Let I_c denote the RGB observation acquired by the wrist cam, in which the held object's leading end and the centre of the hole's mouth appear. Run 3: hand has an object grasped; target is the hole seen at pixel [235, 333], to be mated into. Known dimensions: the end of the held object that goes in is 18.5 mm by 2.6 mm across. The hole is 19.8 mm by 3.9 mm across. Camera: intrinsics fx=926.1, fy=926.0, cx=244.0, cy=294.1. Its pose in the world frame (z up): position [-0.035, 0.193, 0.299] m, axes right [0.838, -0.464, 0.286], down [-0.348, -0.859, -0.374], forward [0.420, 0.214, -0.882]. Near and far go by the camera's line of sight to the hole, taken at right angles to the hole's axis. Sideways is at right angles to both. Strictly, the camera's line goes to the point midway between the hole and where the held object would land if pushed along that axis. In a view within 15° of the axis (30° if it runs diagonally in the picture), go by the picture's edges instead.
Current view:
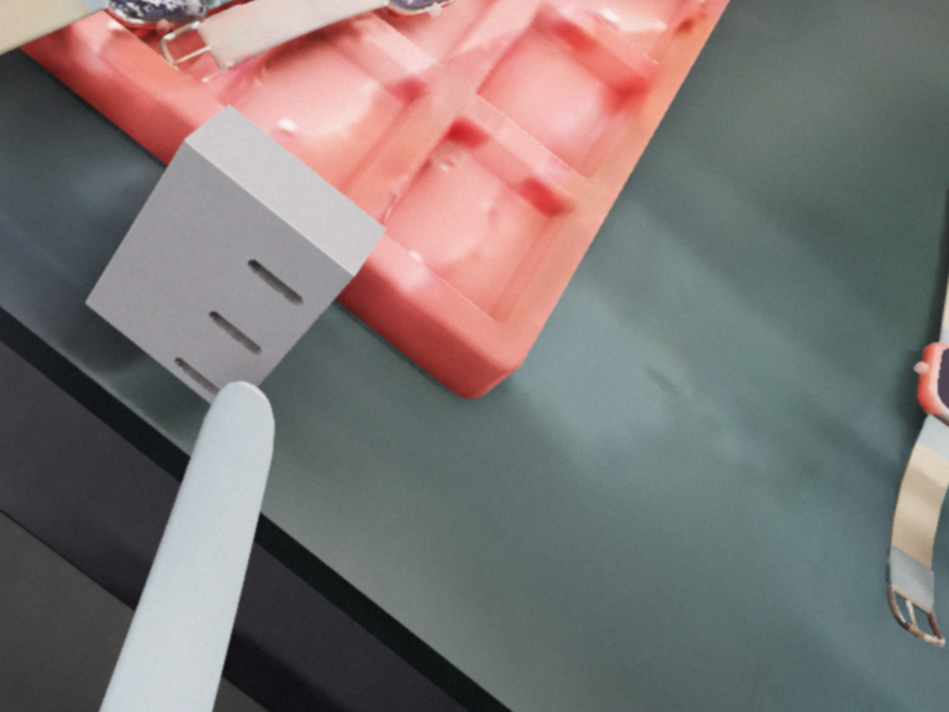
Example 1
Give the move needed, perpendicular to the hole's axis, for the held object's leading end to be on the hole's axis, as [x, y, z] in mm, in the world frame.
[-6.6, 11.9, -2.0]

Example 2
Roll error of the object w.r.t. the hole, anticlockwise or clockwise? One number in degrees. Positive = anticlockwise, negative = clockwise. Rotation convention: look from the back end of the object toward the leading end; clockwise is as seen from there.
2

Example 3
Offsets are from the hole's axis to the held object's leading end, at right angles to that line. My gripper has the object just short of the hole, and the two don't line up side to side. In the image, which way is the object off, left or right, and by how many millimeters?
Right, 13.7 mm

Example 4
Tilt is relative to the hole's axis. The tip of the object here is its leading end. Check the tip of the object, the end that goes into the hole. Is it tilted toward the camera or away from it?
Away from it

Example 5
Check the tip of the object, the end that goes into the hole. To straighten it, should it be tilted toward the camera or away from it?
Toward the camera

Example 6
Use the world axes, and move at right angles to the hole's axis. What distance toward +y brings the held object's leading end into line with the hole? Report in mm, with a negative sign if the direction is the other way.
11.9

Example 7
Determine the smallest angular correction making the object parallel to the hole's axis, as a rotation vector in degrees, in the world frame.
[1, -11, -9]

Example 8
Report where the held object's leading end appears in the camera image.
(251,388)

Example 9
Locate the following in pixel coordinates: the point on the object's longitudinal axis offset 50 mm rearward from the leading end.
(220,501)

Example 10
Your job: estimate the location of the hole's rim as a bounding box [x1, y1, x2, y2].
[208, 311, 261, 354]

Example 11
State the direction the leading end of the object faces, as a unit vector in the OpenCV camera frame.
[0.16, -0.46, 0.88]

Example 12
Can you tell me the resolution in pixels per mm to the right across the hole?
3.3

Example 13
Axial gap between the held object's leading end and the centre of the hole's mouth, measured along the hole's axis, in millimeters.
16.7 mm

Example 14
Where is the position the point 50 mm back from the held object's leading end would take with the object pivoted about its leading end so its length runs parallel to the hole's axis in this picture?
(172,501)

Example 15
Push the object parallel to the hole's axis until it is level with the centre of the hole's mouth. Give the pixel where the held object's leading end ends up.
(273,357)
